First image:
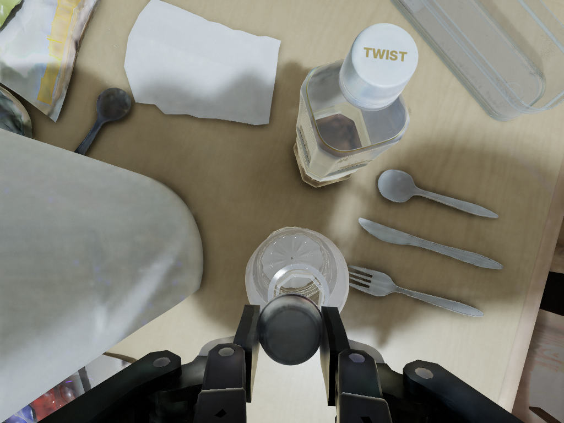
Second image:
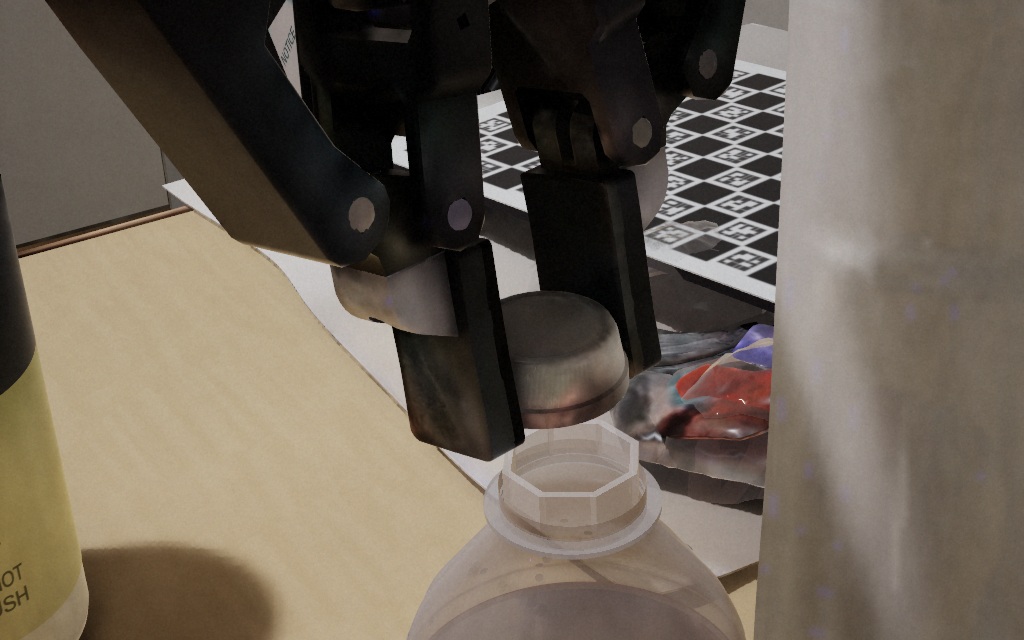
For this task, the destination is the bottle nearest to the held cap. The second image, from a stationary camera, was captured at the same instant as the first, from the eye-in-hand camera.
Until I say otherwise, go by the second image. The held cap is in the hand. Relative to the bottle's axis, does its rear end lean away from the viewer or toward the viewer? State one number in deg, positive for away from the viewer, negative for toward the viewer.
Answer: 1
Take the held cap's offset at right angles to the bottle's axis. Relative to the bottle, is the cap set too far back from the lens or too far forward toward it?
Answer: Too far back from the lens, 10.3 mm.
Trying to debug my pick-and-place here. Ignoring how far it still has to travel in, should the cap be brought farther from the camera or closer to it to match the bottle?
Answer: Closer
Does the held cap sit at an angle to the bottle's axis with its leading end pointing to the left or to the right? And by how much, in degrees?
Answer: Right, 1 degree
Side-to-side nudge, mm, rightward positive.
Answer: 4.1 mm
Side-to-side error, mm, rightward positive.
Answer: -4.1 mm
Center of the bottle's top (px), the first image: (299,298)
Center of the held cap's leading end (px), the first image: (290,325)
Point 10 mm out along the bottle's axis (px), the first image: (300,303)
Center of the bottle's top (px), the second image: (571,456)
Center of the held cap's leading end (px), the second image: (544,381)
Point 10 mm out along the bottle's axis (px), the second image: (569,407)
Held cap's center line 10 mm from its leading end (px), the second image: (541,332)
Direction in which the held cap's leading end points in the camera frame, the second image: [0.06, 0.87, 0.50]
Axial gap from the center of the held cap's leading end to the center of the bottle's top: 8.7 mm
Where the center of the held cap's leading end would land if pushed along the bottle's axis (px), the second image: (546,423)
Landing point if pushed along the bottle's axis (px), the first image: (290,320)
